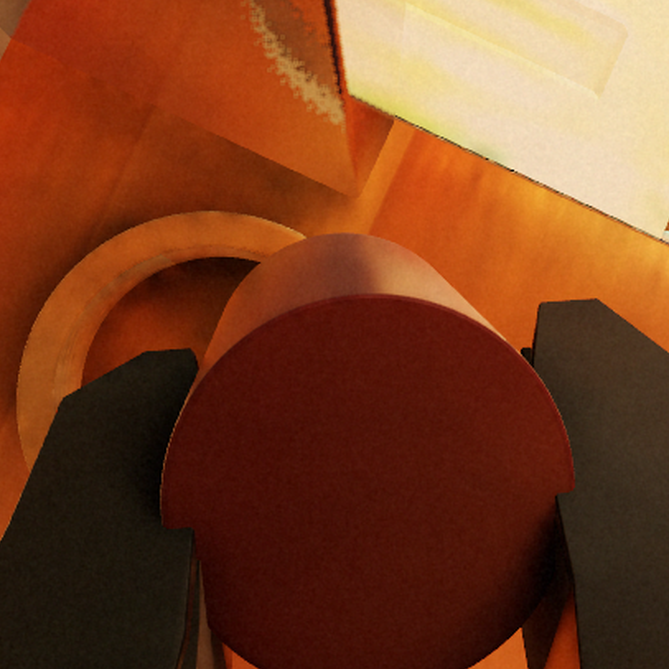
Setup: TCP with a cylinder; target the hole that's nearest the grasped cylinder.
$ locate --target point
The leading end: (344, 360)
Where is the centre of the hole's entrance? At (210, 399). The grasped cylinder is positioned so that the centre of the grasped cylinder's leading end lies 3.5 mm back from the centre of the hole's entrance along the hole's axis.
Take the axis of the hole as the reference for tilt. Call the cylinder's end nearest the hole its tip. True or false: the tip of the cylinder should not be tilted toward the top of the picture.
True
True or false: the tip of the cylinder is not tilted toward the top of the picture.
False
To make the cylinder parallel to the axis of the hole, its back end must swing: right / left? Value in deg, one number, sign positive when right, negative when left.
-1
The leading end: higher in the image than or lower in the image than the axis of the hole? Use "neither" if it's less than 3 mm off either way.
higher
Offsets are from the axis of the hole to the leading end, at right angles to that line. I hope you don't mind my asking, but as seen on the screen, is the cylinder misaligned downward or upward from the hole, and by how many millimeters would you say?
Upward, 4.1 mm
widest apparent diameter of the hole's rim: 313 px
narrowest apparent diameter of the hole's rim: 305 px
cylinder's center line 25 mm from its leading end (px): (354, 413)
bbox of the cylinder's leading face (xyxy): [213, 232, 471, 486]
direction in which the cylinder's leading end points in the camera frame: [-0.11, -0.12, 0.99]
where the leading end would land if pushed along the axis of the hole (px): (343, 360)
